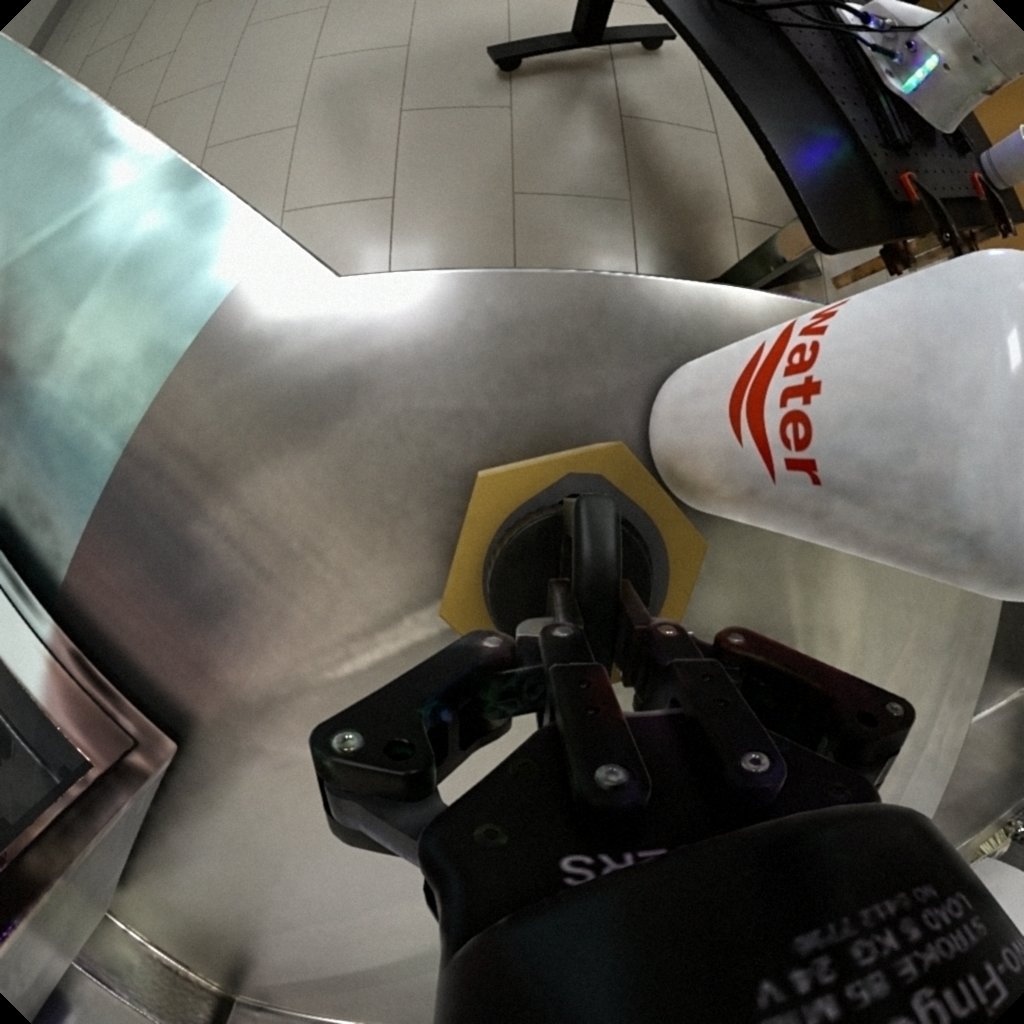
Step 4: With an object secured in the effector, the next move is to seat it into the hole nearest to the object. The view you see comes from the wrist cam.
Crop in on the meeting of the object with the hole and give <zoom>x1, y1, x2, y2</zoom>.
<zoom>390, 470, 710, 790</zoom>
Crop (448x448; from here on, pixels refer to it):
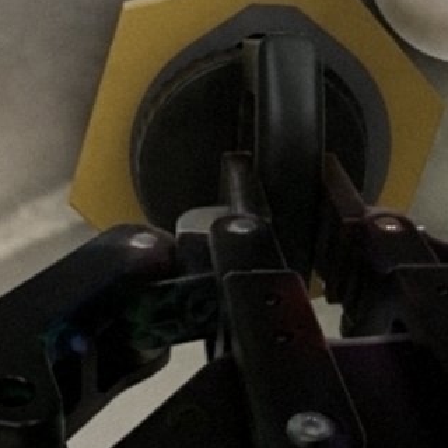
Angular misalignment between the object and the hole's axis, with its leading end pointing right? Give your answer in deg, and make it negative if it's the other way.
1
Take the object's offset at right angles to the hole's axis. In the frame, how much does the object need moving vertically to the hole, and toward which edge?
1.0 mm, toward the bottom edge
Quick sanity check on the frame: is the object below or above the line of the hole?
Above
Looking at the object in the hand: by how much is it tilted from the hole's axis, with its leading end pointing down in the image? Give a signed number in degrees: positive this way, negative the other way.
-1
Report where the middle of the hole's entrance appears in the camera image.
(264, 155)
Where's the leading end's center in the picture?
(244, 153)
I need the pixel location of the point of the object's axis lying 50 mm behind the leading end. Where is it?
(275, 206)
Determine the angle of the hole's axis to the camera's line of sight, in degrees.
19 degrees
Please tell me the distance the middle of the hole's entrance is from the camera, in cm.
21.9 cm
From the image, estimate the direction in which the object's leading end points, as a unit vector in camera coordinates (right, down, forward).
[-0.05, -0.13, 0.99]
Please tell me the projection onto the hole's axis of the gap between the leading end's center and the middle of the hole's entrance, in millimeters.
0.9 mm
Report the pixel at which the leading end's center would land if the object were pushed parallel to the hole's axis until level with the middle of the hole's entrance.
(243, 152)
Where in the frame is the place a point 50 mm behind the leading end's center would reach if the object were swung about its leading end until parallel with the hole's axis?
(277, 204)
